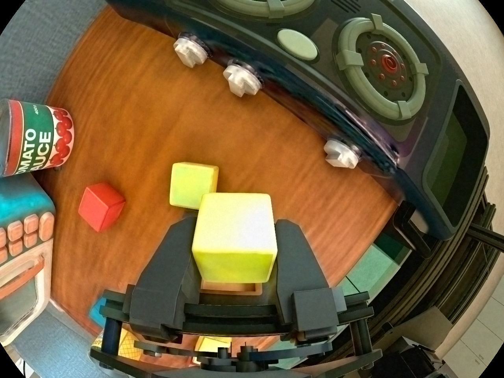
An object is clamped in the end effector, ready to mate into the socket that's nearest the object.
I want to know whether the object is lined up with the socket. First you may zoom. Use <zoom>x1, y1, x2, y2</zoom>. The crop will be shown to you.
<zoom>150, 140, 340, 330</zoom>
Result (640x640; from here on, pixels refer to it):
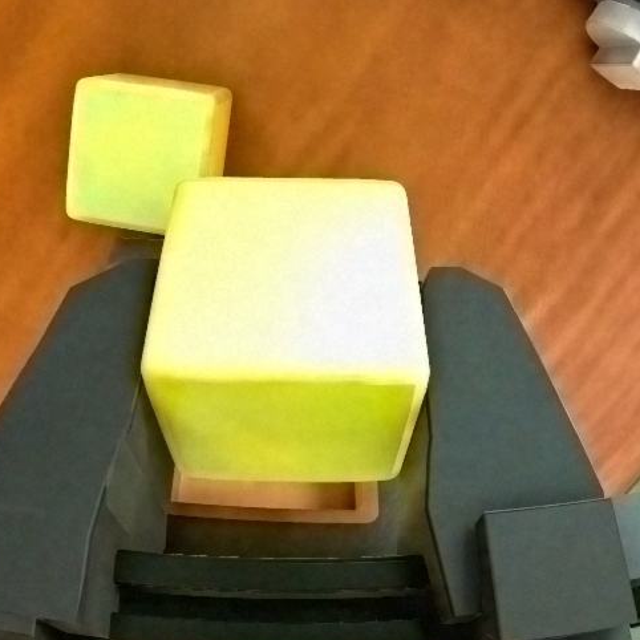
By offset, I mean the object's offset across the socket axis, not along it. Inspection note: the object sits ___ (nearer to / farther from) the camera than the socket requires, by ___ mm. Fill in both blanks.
Nearer to, 6.2 mm
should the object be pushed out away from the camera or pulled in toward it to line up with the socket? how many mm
pushed out away from the camera, 6.2 mm
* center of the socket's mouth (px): (263, 422)
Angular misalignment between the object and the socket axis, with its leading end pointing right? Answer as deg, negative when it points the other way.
0.7
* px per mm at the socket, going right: 5.9
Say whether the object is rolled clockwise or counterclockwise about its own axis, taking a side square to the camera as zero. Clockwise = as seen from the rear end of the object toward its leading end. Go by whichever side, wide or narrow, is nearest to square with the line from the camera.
clockwise
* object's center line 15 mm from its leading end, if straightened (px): (288, 325)
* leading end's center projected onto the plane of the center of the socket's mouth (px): (291, 452)
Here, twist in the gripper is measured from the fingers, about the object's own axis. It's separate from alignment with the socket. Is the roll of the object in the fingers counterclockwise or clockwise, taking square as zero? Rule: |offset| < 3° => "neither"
neither
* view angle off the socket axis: 32.0°
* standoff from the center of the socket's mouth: 18.1 mm
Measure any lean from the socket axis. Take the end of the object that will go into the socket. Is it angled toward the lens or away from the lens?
Away from the lens
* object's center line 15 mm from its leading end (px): (287, 334)
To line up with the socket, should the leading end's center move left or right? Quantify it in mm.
4.4 mm left
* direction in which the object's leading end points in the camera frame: [-0.04, 0.75, 0.67]
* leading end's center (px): (289, 391)
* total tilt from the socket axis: 5.3°
